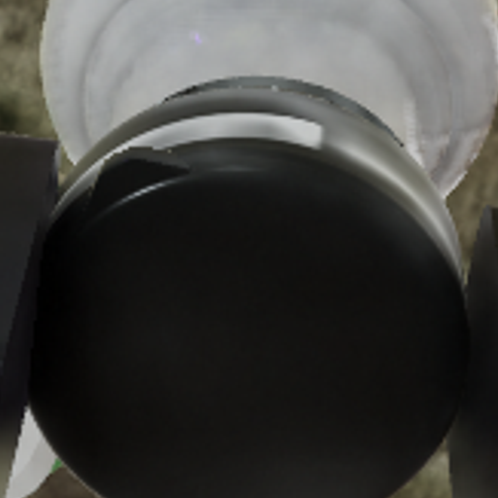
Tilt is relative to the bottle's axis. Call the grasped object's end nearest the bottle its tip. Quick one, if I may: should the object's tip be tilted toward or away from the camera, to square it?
Toward
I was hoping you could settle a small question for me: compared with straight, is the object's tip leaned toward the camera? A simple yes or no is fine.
No
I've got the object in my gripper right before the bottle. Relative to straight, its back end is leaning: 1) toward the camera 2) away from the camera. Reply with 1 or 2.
1
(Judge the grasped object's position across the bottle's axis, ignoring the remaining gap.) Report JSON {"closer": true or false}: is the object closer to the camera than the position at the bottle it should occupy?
{"closer": false}
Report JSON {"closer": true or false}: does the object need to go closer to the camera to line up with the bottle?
{"closer": true}
